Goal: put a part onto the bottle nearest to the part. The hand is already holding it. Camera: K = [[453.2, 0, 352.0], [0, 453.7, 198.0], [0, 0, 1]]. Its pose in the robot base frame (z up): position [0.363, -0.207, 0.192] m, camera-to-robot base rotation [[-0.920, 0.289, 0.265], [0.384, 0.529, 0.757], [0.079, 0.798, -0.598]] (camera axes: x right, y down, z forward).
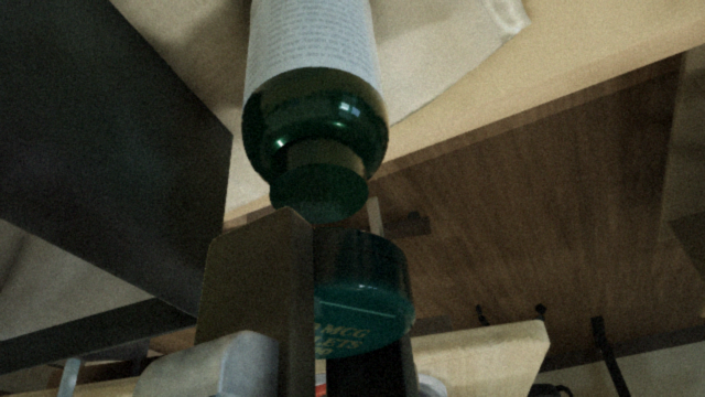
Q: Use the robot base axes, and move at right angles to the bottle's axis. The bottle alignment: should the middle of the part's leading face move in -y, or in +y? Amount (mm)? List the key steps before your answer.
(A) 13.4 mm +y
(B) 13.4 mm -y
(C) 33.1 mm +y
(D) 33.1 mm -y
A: Move right ≈ -0.3 mm, along [-0.91, 0.41, 0.00]
Move away from the camera ≈ 14.9 mm, along [0.41, 0.91, 0.00]
y: -0.3 × 0.41 + 14.9 × 0.91 = 13.4 mm
Final answer: A
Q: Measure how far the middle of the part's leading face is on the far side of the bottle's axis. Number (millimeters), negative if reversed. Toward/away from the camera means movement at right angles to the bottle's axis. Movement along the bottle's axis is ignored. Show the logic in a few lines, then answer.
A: Leading end at (323, 273), bottle at (319, 196)
Gap along the axis ≈ 34.2 mm
Pushed straight on, it lands at (318, 164)
Its miss has a component of 32.2 px toward the camera
Scale that way ≈ 2.16 px/mm
Offset = 32.2 / 2.16 = 14.9 mm
Final answer: -14.9
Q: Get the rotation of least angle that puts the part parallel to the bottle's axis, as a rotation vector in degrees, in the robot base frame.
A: [-1, 0, 0]
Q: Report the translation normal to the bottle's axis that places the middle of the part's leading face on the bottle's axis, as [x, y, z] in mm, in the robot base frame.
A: [6.4, 13.5, 0.0]
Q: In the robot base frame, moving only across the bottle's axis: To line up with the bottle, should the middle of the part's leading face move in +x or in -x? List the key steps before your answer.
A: Move right ≈ -0.3 mm, along [-0.91, 0.41, 0.00]
Move away from the camera ≈ 14.9 mm, along [0.41, 0.91, 0.00]
x: -0.3 × -0.91 + 14.9 × 0.41 = 6.4 mm
Final answer: +x
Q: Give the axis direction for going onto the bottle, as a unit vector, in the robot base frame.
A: [0.00, 0.00, -1.00]
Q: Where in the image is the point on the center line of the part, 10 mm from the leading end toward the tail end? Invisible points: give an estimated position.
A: (325, 313)
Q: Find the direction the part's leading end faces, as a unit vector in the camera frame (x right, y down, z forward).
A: [-0.08, -0.79, 0.61]
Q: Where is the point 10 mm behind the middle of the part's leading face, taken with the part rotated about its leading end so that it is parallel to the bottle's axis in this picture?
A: (325, 313)
